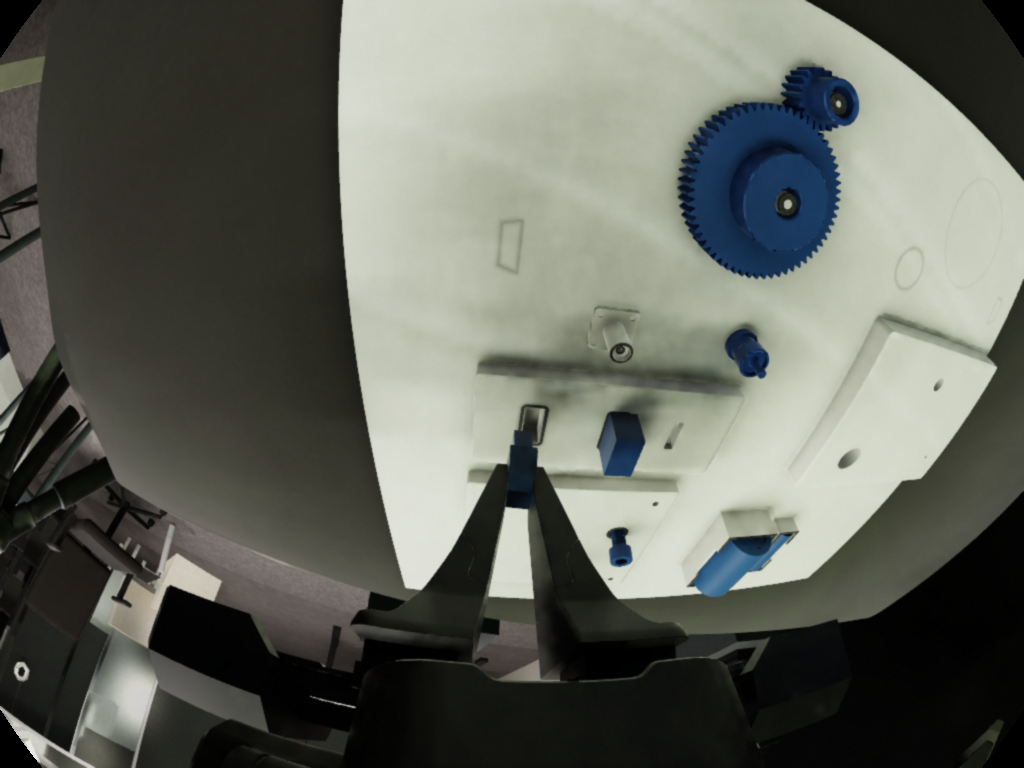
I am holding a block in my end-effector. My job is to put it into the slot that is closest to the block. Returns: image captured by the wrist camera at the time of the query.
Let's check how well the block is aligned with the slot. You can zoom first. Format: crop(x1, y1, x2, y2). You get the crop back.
crop(440, 360, 600, 520)
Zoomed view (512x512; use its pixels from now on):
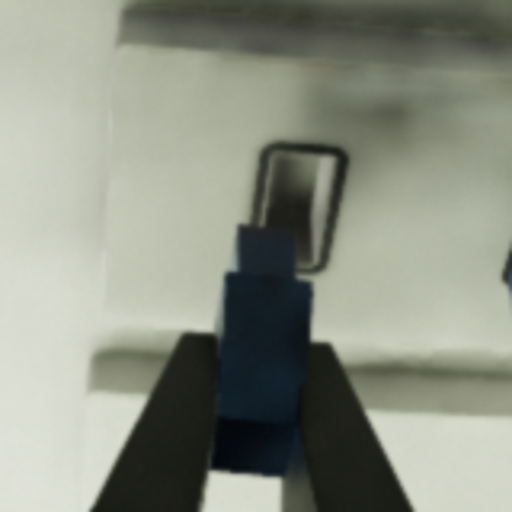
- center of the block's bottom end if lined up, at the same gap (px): (297, 294)
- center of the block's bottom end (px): (254, 281)
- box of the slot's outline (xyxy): [258, 152, 334, 265]
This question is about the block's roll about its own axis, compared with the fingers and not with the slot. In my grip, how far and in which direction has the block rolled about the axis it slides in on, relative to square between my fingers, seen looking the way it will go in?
3° clockwise
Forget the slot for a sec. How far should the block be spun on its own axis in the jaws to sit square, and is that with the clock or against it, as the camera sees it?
3 degrees against the clock
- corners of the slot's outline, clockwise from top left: (274, 152), (334, 157), (314, 265), (258, 261)
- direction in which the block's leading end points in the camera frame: [0.01, -0.59, 0.81]
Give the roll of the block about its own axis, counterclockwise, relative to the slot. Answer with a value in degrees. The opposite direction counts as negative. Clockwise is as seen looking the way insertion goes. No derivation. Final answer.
-3
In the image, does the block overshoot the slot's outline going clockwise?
Yes.
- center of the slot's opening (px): (295, 211)
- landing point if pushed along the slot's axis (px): (254, 199)
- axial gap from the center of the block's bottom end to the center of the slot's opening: 14.7 mm
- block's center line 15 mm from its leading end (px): (254, 374)
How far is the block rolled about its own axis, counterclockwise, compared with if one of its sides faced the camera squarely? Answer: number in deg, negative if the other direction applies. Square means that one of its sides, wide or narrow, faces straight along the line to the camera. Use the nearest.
-9
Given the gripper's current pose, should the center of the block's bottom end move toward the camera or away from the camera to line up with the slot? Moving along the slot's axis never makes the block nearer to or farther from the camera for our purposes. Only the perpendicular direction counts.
away
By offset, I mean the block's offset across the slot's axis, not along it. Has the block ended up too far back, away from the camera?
No
